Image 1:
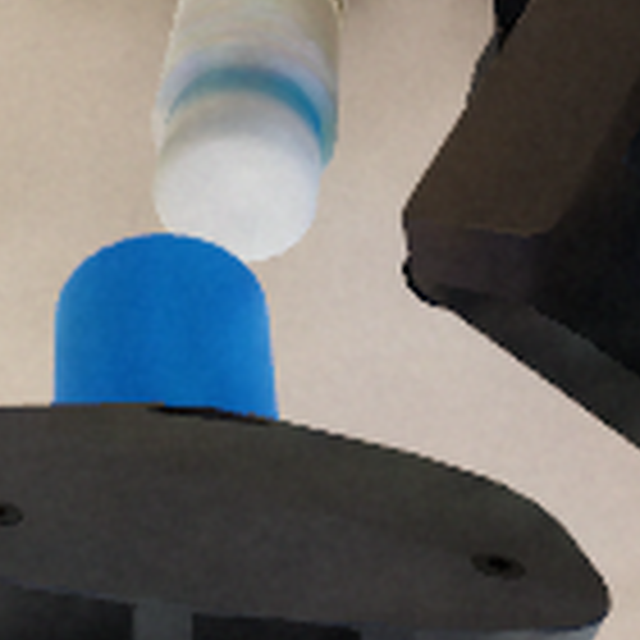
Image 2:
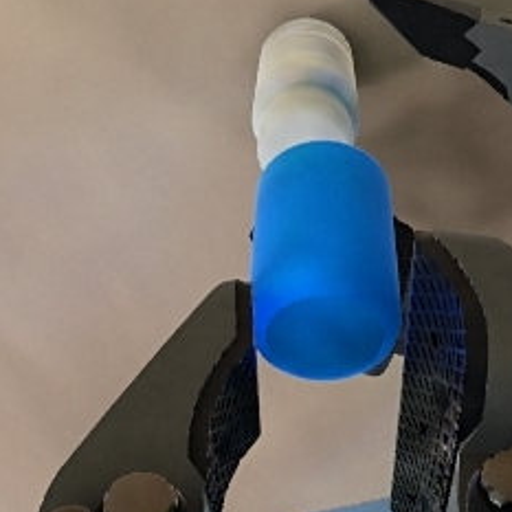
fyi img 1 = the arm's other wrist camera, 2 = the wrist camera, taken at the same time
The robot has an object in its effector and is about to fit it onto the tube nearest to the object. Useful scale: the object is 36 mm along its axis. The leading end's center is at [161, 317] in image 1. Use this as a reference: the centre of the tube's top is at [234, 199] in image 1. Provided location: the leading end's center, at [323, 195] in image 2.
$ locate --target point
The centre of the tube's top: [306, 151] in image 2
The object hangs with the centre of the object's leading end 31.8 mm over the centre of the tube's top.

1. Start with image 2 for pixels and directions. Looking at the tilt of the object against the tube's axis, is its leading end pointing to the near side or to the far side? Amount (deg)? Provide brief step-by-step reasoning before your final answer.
If it were straight, the object would be seen about 29° from end-on
It's seen about 37° from end-on
Its back end leans 37 - 29 = 8° to the far side, so its leading end points to the near side
Answer: Near side, 8°
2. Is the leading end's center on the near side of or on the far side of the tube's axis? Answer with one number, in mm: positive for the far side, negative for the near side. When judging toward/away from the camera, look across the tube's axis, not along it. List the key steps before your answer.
Image 2: leading end at [323, 195], tube at [306, 151]
Image 1: leading end at [161, 317], tube at [234, 199]
Let g be the gap along the axis, d the offset away from image 2's camera, and s the offset to the right in image 2
s ≈ 3.3 mm
In image 2 it looks 8.0 mm out along the axis: 0.44 g + 0.9 d - 0.02 s = 8.0
In image 1 it looks 14.7 mm out along the axis: 0.56 g + 0.06 d - 0.83 s = 14.7
Solving: g = 31.8 mm, d = -6.6 mm
Answer: -6.6
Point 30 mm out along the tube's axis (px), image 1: [212, 340]
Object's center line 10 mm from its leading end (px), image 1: [163, 375]
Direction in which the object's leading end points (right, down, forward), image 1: [0.00, -0.67, 0.74]
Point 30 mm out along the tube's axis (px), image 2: [306, 220]
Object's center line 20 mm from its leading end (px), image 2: [324, 267]
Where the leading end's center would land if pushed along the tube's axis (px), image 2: [320, 124]
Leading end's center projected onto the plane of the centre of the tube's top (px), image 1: [190, 168]
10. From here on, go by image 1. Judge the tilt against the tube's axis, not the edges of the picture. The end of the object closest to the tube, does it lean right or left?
It leans left.
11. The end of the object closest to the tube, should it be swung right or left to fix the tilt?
It should be swung right.
